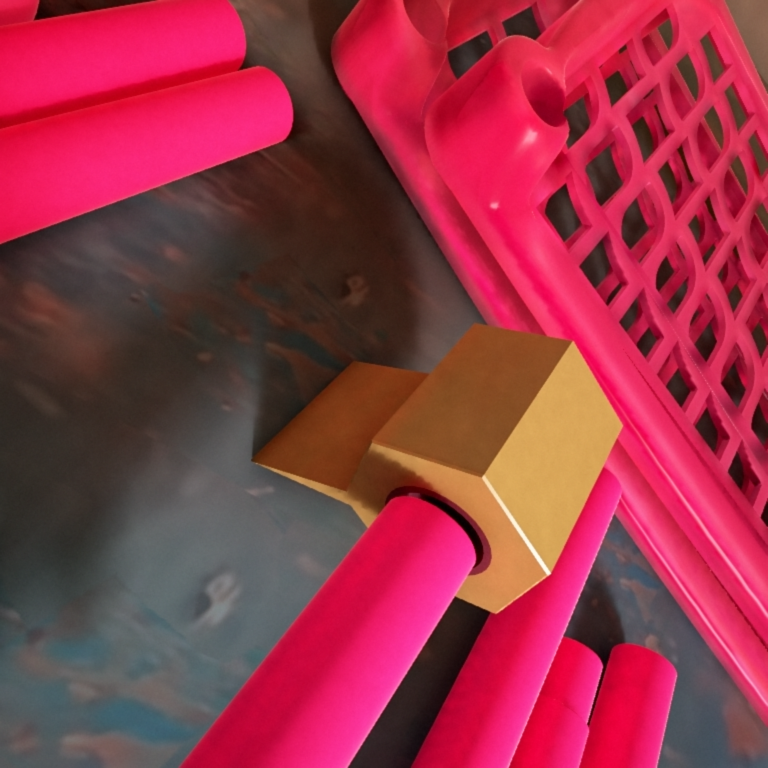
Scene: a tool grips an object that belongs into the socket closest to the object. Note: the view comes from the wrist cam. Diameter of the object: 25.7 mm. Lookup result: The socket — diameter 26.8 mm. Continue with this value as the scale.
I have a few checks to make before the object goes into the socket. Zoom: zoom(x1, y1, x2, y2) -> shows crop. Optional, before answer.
zoom(170, 338, 600, 768)
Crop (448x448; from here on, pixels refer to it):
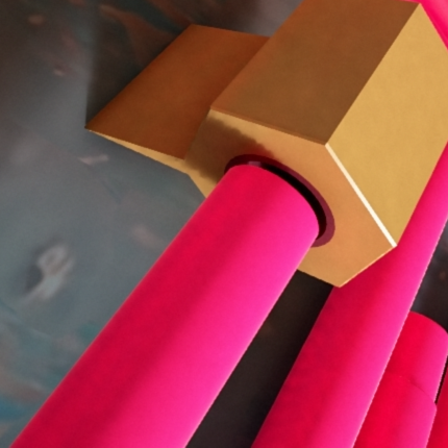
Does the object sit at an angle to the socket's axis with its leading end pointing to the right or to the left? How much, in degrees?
0.8° right
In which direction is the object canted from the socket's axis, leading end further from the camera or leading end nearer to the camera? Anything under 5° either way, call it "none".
none
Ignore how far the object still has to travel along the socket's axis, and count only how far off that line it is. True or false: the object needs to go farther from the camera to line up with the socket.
True
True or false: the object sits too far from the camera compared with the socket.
False
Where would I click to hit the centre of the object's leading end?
x=271, y=203
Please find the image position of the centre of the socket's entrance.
x=277, y=202
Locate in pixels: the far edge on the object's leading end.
x=257, y=223
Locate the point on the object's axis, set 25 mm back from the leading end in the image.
x=211, y=288
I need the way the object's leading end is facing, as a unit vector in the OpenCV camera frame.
[0.56, -0.59, 0.58]
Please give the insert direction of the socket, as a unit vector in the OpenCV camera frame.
[0.54, -0.57, 0.63]
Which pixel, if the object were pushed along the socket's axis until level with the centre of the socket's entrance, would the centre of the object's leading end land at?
x=280, y=190
